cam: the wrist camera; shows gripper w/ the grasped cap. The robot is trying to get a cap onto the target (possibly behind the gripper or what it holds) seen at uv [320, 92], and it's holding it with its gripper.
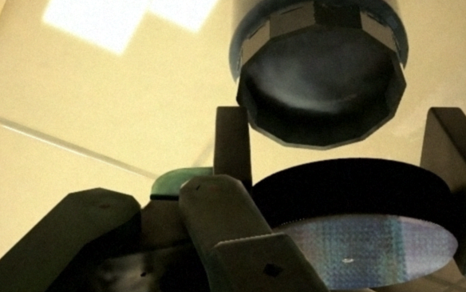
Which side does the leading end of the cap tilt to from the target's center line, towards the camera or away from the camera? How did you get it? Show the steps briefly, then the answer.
If it were straight, the cap would be seen about 51° from end-on
It's seen about 66° from end-on
Its rear end leans 66 - 51 = 15° away from the camera, so its leading end points towards the camera
So: towards

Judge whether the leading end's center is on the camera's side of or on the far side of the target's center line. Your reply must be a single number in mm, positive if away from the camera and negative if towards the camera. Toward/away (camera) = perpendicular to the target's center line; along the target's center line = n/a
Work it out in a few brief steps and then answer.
Leading end at [343, 204], target at [320, 92]
Gap along the axis ≈ 23.7 mm
Pushed straight on, it lands at [335, 127]
Its miss has a component of 35.5 px away from the camera
Scale that way ≈ 3.12 px/mm
Offset = 35.5 / 3.12 = 11.4 mm
So: 11.4

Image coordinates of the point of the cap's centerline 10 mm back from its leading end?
[347, 248]

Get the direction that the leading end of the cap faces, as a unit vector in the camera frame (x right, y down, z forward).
[0.02, -0.88, 0.47]

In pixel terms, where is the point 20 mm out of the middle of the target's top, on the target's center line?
[325, 157]
